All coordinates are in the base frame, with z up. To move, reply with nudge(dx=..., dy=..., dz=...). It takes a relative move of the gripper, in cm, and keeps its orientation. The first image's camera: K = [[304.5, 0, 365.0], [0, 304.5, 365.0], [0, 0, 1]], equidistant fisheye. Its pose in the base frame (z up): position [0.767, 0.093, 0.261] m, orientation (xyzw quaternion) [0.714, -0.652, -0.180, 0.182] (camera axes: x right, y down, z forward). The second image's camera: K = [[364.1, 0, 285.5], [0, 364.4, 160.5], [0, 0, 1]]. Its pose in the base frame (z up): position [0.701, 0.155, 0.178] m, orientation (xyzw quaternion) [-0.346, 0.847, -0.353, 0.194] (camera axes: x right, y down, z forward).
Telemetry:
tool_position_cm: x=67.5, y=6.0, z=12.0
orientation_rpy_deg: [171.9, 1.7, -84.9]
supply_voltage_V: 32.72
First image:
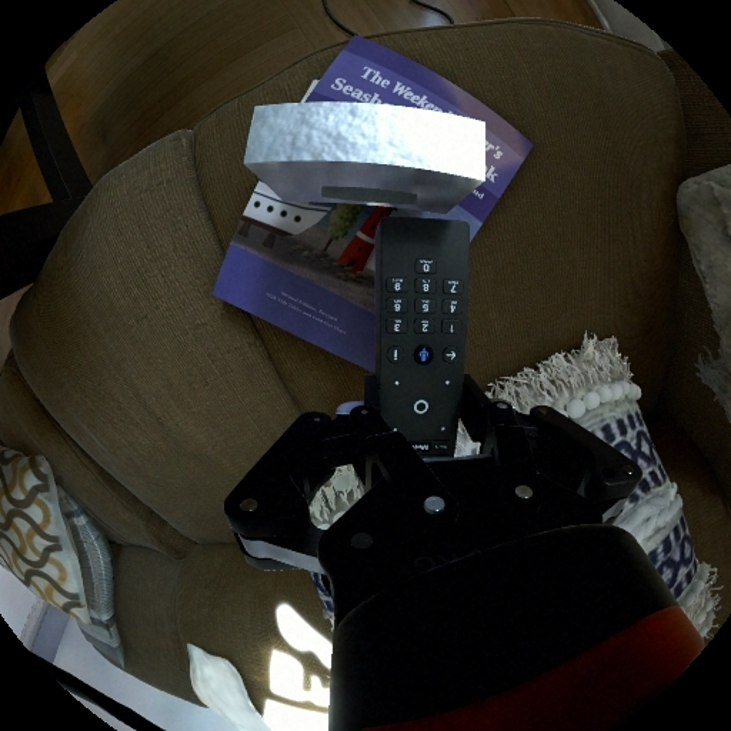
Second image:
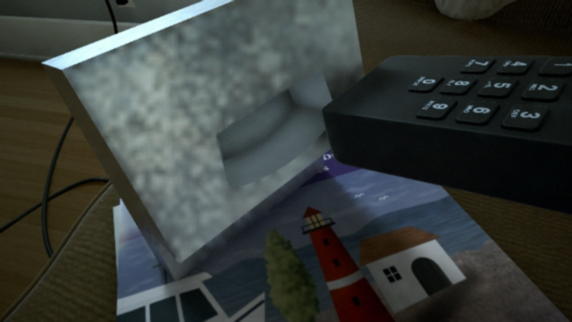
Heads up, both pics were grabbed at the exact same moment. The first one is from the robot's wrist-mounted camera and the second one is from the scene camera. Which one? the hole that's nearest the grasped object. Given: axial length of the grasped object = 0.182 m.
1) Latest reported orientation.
[171.9, 1.7, -84.9]
